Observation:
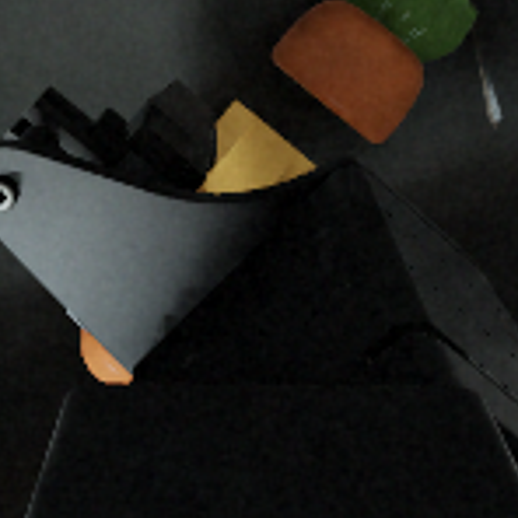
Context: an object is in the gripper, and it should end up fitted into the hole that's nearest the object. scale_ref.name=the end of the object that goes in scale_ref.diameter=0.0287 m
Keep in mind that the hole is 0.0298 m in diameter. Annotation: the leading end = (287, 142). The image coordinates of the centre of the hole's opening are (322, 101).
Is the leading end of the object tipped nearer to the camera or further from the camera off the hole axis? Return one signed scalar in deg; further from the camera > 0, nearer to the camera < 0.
5.0
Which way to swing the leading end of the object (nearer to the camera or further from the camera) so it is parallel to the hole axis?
nearer
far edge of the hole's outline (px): (322, 101)
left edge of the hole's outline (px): (275, 63)
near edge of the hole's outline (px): (322, 101)
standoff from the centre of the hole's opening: 12.4 mm
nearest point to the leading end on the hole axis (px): (291, 139)
